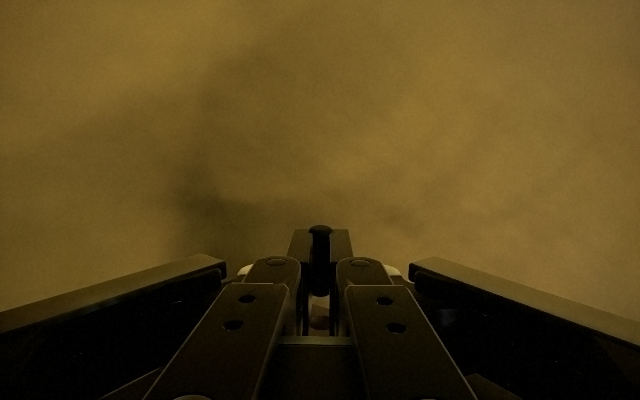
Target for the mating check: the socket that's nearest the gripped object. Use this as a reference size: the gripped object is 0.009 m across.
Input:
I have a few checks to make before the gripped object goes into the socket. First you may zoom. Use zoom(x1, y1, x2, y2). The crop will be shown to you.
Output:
zoom(200, 220, 360, 380)
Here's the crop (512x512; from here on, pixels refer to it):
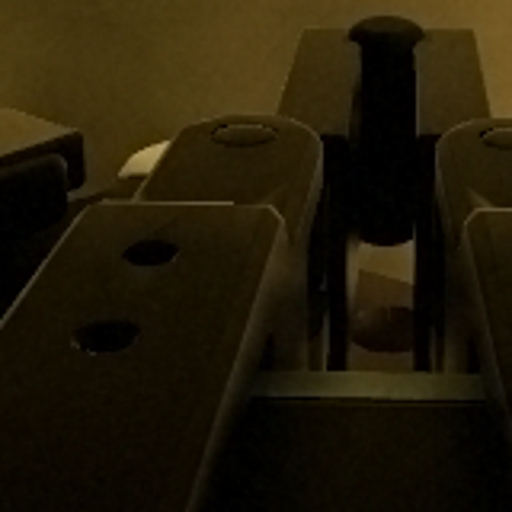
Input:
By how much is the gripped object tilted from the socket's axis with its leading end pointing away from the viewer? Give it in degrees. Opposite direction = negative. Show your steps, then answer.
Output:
Leading end at (384, 233)
20 mm back along its center line: (386, 64)
If it were straight, that would be at (385, 64)
The difference has a component of 0.8 px toward the viewer
At about 3.14 px/mm, that's 0.8 / 3.14 = 0.3 mm
Its rear end leans asin(0.3 / 20) = 1° that way, so its leading end points away from the viewer
Answer: 1
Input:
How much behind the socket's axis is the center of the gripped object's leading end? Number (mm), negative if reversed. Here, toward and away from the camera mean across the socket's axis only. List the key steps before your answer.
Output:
Leading end at (384, 233), socket at (389, 328)
Gap along the axis ≈ 9.8 mm
Pushed straight in, it lands at (384, 312)
Its miss has a component of 16.3 px away from the viewer
Scale that way ≈ 4.76 px/mm
Offset = 16.3 / 4.76 = 3.4 mm
Answer: 3.4
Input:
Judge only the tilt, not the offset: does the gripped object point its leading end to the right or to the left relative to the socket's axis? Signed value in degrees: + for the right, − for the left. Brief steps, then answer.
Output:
Leading end at (384, 233)
20 mm back along its center line: (386, 64)
If it were straight, that would be at (385, 64)
The difference has a component of 1.1 px to the right
At about 9.27 px/mm, that's 1.1 / 9.27 = 0.1 mm
Its rear end leans asin(0.1 / 20) = 0° that way
Answer: 0
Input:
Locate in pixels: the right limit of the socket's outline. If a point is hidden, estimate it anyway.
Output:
(434, 328)
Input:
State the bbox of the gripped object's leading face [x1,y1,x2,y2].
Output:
[345, 215, 424, 252]
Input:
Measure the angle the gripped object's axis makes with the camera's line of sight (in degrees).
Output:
62°
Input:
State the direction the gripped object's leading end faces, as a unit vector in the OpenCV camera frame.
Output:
[-0.01, 0.97, 0.25]
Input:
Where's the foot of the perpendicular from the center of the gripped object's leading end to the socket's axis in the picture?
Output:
(390, 248)
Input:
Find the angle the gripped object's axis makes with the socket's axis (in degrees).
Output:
1°
